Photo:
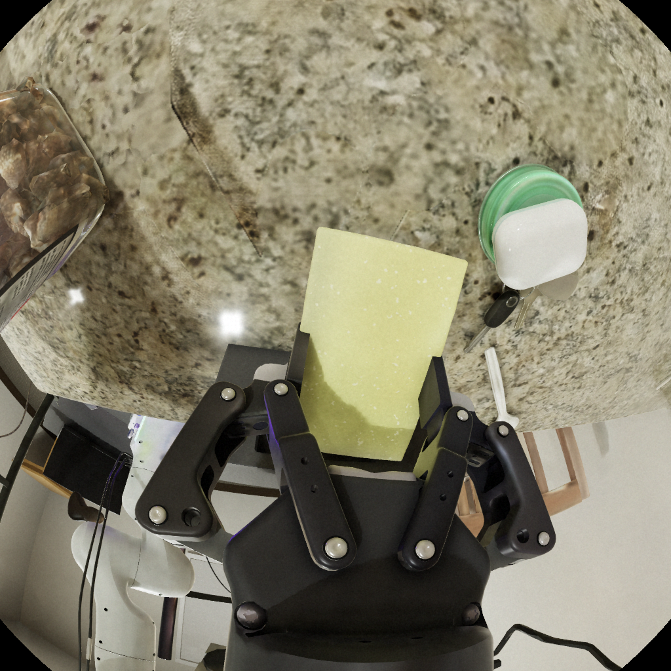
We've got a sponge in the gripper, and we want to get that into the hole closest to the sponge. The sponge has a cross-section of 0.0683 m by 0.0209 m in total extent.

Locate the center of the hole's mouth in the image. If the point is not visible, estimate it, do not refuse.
[317, 440]
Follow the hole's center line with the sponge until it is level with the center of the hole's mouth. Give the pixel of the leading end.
[342, 448]
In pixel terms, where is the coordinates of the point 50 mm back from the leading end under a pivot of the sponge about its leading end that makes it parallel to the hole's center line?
[364, 395]
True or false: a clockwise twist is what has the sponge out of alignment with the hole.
True
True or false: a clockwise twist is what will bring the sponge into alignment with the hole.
False
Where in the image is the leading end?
[343, 445]
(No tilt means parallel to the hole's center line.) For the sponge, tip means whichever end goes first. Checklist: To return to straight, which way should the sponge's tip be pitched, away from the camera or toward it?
The tip should be pitched 22° away from the camera.
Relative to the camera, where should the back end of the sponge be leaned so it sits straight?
Toward the camera
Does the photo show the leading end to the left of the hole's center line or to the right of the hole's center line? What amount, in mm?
right, 15.1 mm
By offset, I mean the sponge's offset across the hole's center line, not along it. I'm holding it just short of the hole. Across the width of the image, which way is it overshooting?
To the right.
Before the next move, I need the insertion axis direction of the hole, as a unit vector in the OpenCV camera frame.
[-0.17, 0.73, 0.66]
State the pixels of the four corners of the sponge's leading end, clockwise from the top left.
[287, 425], [396, 440], [401, 462], [282, 447]
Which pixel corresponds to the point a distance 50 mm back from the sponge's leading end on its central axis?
[363, 369]
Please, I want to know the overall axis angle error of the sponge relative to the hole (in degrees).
22°
